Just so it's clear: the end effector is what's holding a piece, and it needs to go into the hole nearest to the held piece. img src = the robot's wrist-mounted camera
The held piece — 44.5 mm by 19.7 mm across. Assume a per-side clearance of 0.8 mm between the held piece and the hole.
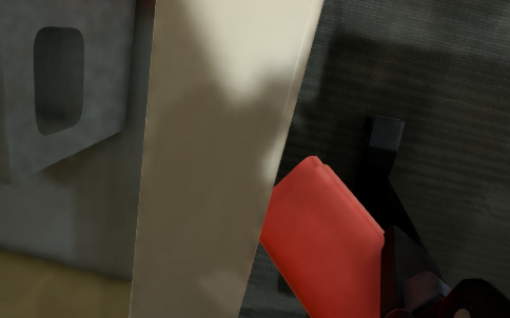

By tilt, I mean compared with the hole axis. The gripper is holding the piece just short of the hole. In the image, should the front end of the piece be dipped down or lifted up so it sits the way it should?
down
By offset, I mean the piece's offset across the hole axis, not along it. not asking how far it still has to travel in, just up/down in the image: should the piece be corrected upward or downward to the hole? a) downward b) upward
b
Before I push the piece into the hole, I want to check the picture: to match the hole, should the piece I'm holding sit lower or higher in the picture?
higher
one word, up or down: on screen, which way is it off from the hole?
down
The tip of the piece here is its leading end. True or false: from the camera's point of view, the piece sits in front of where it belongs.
False
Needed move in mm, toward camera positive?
14 mm
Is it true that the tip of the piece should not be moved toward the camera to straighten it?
No
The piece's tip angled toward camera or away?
away
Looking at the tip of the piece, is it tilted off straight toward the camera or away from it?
Away
